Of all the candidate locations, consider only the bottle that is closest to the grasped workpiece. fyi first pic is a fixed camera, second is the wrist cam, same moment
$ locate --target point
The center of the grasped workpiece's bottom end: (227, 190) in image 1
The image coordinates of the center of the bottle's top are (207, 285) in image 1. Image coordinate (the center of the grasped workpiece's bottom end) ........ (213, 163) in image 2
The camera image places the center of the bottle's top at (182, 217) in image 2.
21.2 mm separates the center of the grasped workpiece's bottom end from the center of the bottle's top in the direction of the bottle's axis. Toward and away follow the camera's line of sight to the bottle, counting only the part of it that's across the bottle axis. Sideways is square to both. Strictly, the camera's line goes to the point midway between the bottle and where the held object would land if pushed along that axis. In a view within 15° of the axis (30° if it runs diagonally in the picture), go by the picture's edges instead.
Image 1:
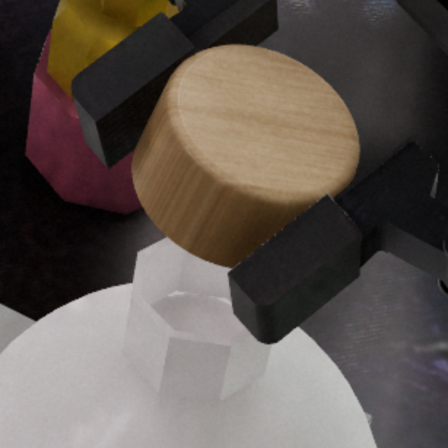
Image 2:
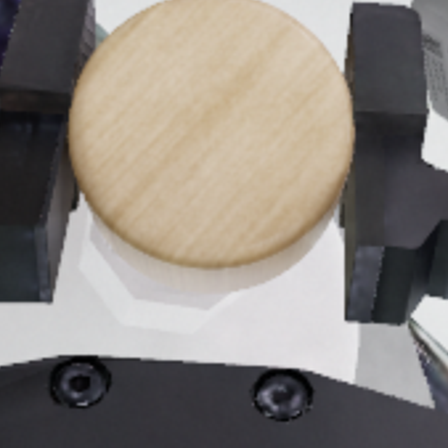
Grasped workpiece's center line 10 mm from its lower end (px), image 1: (250, 147)
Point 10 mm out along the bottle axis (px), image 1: (216, 242)
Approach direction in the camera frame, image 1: [-0.17, 0.71, 0.68]
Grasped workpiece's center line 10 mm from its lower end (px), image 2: (212, 139)
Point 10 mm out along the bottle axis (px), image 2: (195, 192)
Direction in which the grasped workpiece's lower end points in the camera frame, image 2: [-0.03, 0.36, 0.93]
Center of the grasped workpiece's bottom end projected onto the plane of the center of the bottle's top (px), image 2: (183, 219)
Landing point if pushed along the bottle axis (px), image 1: (207, 284)
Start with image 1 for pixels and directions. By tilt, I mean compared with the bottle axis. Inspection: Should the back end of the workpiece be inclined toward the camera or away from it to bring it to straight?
The back end should be inclined 2° away from the camera.
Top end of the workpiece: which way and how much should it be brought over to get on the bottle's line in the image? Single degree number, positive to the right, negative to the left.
-12°
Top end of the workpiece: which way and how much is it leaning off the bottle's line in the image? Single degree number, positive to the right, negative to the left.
12°
